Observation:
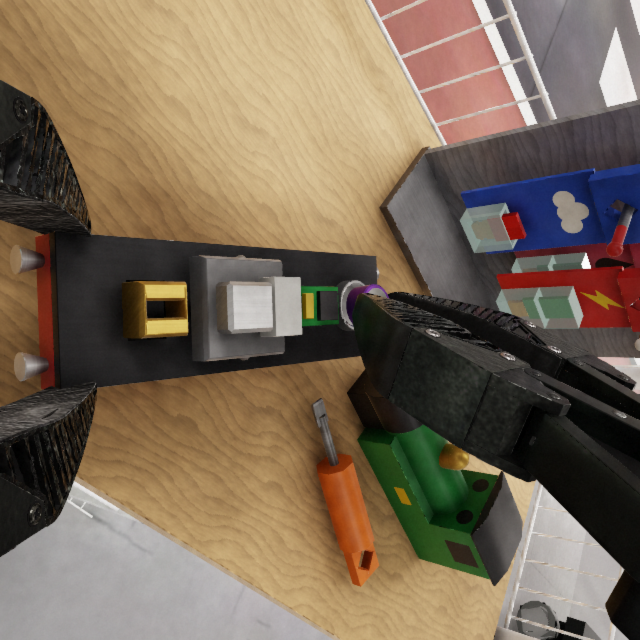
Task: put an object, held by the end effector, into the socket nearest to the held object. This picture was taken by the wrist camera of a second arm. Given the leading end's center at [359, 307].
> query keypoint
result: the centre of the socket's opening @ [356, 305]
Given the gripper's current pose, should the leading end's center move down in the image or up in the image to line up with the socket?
Up

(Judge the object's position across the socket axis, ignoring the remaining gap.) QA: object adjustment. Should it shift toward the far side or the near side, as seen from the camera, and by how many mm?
Far side, 12.2 mm

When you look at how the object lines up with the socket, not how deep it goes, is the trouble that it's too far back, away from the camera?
No

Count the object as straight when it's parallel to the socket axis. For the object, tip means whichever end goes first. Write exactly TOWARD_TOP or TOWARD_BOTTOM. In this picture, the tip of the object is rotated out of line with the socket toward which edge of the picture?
TOWARD_BOTTOM
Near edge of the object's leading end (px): [345, 308]
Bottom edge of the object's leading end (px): [361, 328]
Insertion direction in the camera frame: [-0.74, 0.01, 0.67]
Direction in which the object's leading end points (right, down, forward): [-0.69, 0.09, 0.72]
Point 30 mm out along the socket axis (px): [412, 303]
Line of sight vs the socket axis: 51°

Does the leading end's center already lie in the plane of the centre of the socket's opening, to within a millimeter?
No
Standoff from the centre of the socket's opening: 11.5 mm
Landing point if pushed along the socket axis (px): [339, 308]
